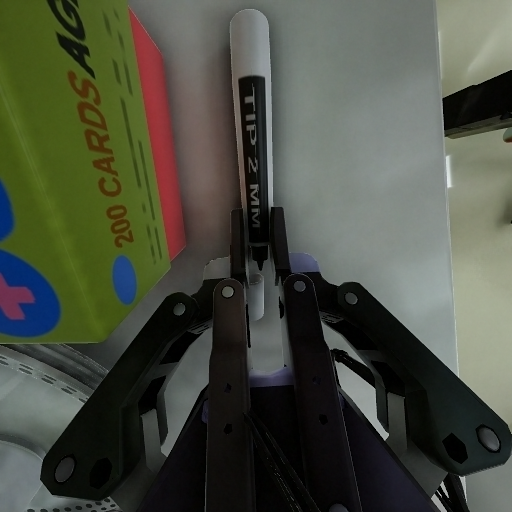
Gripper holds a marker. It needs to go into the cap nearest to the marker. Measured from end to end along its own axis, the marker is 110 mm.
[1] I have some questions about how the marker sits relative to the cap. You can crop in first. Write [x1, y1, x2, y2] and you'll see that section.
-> [180, 200, 280, 300]
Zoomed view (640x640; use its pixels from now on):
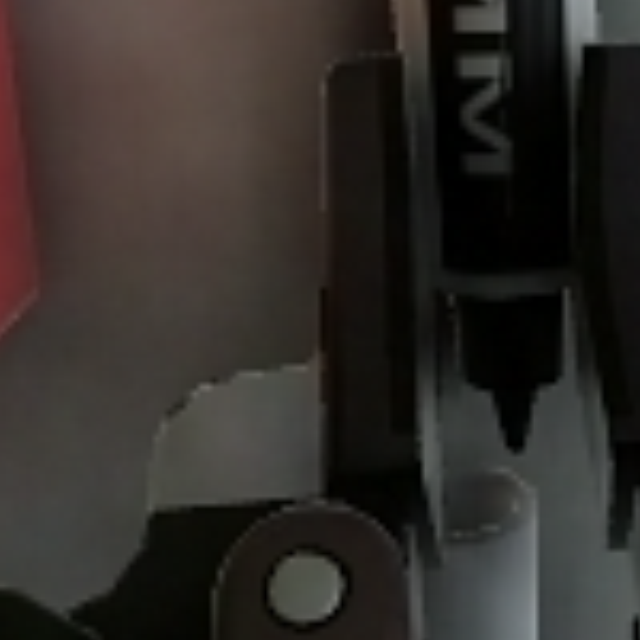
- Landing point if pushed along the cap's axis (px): (517, 487)
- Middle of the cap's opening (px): (453, 499)
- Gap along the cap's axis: 4 mm
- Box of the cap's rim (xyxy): [391, 471, 515, 531]
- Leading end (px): (516, 447)
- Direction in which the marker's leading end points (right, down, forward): [0.05, 0.93, 0.37]
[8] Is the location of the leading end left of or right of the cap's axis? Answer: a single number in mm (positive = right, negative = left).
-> 6
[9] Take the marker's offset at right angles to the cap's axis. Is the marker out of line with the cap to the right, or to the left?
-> right
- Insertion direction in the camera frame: [0.04, 0.93, 0.37]
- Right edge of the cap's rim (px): (516, 496)
